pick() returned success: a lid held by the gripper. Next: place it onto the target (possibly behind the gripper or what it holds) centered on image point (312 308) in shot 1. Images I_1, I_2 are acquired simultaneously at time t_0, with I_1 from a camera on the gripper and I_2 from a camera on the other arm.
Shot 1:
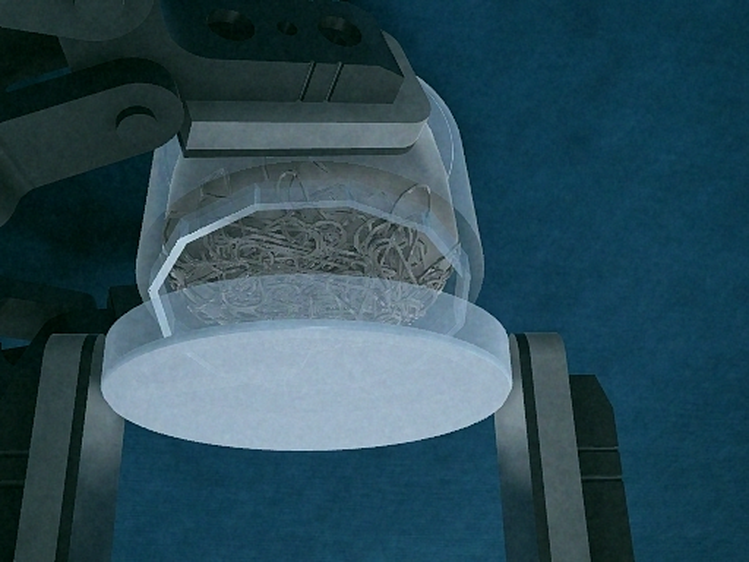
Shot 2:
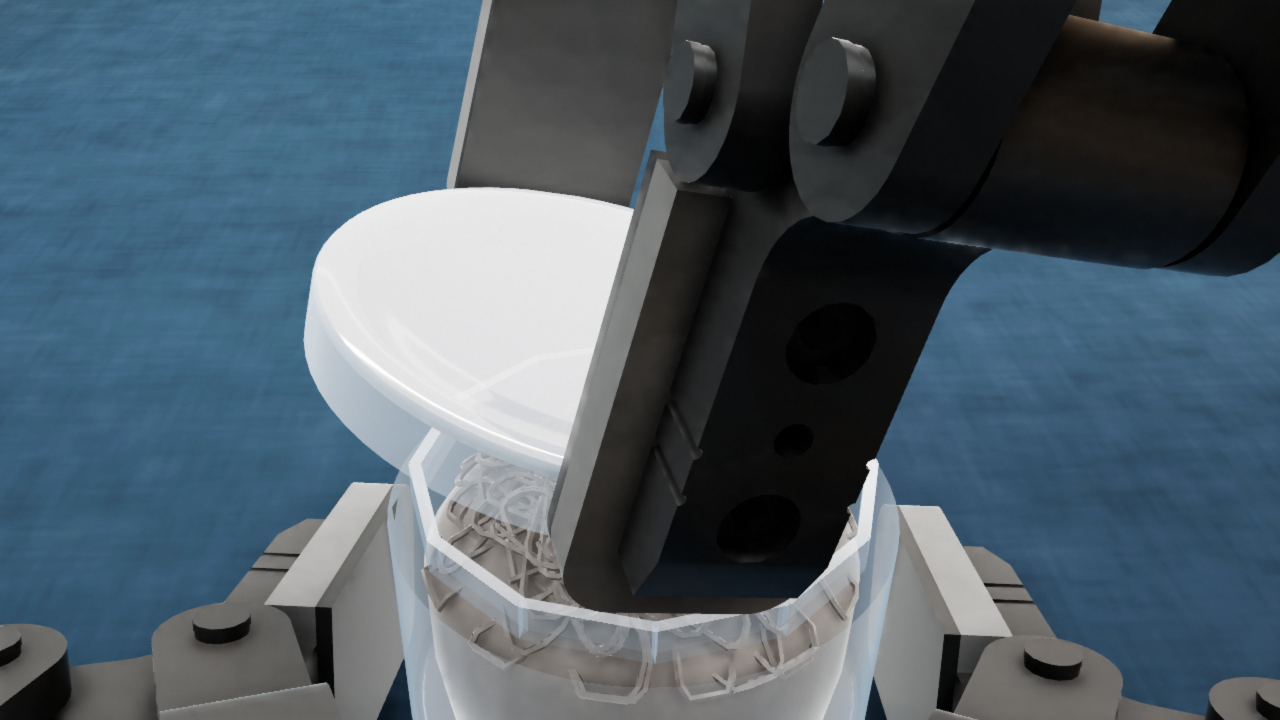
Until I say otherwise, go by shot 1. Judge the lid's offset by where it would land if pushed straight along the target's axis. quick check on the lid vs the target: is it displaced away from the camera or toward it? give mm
toward the camera, 6.2 mm
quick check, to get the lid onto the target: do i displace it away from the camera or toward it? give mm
away from the camera, 6.2 mm
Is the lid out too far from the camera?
No
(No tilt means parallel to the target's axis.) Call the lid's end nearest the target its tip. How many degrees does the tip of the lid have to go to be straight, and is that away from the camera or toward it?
13.4°, away from the camera
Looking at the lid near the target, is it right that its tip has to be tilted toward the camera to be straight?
No
